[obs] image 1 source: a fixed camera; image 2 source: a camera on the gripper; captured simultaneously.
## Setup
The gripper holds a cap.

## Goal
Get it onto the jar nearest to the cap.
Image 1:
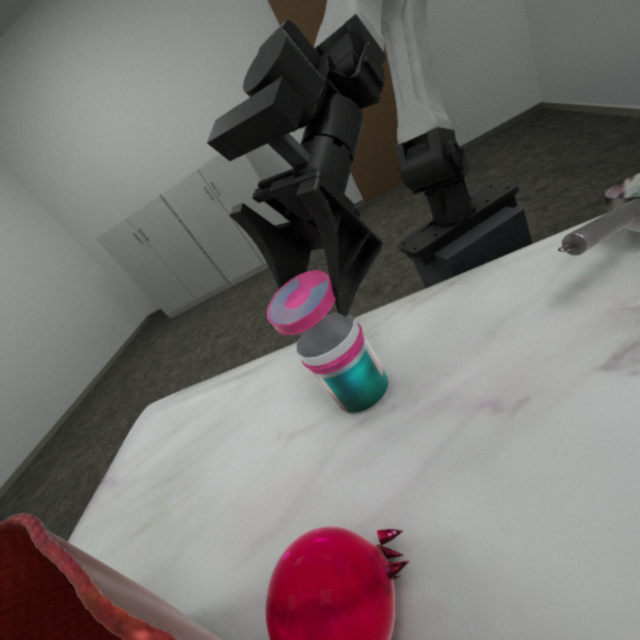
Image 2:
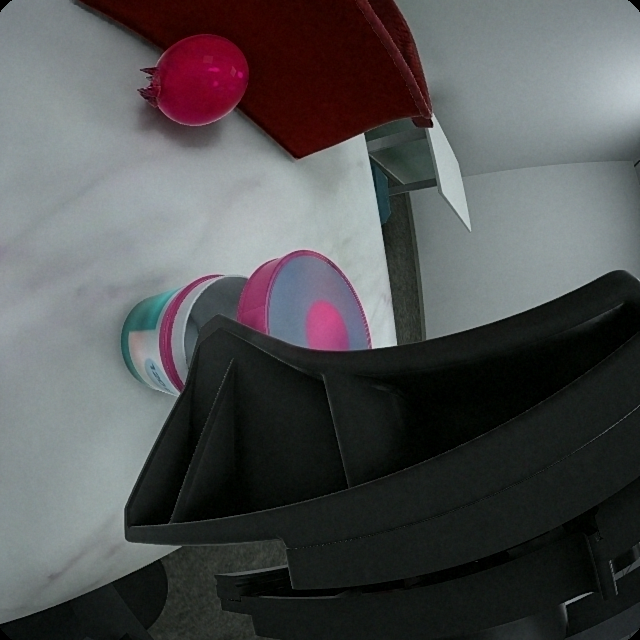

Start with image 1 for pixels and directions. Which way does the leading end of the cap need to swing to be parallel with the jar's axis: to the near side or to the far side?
Near side
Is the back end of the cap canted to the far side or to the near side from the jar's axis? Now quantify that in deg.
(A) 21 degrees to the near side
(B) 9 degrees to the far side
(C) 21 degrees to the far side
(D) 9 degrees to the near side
D
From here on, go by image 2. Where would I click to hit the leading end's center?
[305, 341]
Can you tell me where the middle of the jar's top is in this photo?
[241, 342]
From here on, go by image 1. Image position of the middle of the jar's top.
[324, 334]
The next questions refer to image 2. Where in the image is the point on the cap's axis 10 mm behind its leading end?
[324, 337]
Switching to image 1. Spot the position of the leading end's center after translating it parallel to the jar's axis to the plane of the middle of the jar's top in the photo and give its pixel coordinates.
[323, 334]
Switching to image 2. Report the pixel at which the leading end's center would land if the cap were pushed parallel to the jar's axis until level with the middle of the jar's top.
[242, 342]
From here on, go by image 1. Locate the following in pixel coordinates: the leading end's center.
[304, 305]
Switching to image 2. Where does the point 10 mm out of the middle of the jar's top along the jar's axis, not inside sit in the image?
[255, 342]
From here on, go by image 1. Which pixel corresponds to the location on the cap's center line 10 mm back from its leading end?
[298, 298]
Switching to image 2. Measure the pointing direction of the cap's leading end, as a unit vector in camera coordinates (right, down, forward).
[-0.80, 0.22, 0.56]
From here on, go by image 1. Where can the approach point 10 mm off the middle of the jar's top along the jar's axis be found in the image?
[319, 327]
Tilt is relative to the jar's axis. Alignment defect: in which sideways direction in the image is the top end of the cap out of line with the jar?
Left
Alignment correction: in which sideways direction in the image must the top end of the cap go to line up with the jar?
Right
